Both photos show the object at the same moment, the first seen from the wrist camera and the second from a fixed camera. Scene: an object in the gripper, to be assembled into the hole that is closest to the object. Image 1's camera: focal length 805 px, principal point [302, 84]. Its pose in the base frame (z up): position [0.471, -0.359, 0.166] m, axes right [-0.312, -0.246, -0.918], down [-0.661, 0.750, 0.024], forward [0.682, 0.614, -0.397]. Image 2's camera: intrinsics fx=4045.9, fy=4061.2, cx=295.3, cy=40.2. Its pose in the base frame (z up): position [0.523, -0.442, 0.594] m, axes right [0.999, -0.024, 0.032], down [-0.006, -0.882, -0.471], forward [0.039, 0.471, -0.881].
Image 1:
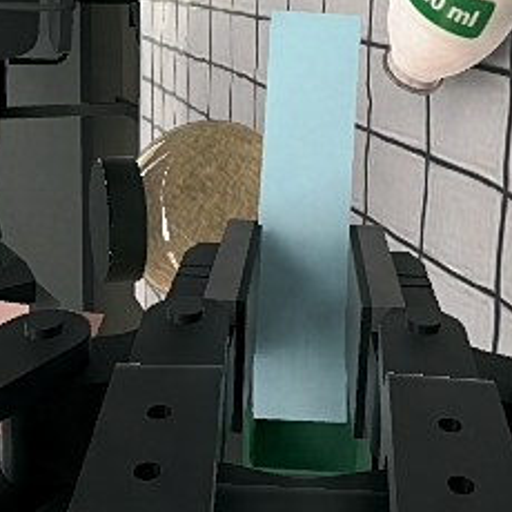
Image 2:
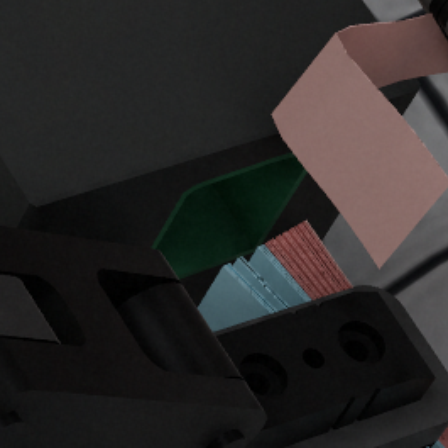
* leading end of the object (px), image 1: [297, 403]
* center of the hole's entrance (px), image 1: [310, 435]
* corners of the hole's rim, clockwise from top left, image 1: [252, 401], [366, 407], [375, 474], [245, 467]
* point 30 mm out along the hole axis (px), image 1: [319, 297]
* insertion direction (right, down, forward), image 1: [-0.06, 0.98, 0.19]
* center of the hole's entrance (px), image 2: [222, 221]
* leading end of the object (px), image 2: [240, 278]
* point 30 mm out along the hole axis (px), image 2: [338, 399]
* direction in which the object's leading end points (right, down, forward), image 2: [-0.66, -0.70, 0.27]
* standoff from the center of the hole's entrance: 10.3 mm
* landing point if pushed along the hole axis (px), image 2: [200, 217]
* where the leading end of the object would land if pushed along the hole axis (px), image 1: [294, 451]
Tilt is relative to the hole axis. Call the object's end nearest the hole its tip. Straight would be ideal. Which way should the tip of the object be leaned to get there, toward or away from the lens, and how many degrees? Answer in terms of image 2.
Away from the lens, 7°
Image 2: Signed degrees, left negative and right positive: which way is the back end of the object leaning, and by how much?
+9°
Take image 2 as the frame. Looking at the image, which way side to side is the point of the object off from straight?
Left
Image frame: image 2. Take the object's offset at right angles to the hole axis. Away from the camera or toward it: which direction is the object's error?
Toward the camera.
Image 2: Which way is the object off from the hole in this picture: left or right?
left
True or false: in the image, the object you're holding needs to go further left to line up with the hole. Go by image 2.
False
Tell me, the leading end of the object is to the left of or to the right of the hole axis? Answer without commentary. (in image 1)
left
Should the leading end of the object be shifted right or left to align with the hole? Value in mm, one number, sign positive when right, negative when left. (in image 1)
3.0
